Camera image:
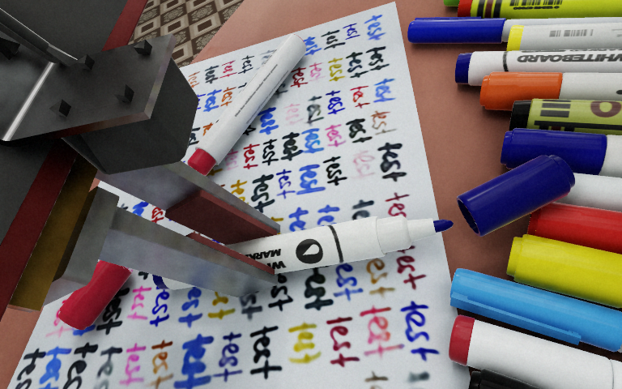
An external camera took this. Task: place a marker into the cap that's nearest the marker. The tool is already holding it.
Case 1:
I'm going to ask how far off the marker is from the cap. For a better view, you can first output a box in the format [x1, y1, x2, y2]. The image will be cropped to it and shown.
[370, 170, 510, 310]
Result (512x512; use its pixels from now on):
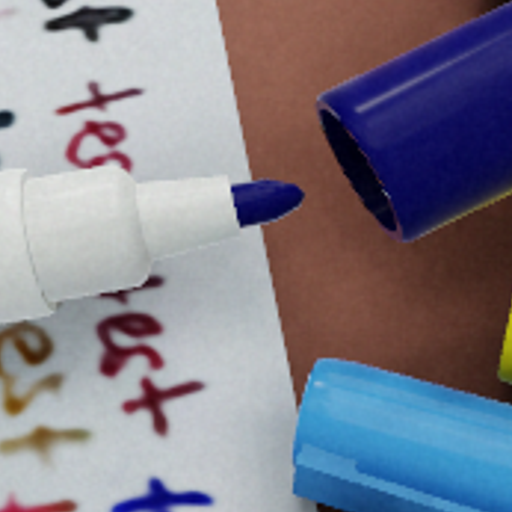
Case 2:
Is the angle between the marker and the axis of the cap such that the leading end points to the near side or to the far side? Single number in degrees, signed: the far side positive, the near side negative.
-8
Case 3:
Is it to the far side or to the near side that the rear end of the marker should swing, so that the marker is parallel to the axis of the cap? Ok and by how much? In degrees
Near side, 8°
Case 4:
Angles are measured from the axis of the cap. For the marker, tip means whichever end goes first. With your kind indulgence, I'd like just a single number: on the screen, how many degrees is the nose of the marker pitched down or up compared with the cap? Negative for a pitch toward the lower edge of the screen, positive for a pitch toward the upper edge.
-17°
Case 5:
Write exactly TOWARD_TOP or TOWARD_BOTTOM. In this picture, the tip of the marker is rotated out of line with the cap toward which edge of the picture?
TOWARD_BOTTOM
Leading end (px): (306, 193)
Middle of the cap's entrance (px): (357, 170)
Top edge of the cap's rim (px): (321, 109)
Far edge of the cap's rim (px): (346, 175)
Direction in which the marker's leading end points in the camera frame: [0.92, -0.21, -0.34]
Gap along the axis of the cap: 5.3 mm
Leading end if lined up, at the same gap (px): (306, 194)
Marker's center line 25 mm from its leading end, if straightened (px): (77, 305)
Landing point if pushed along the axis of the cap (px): (356, 169)
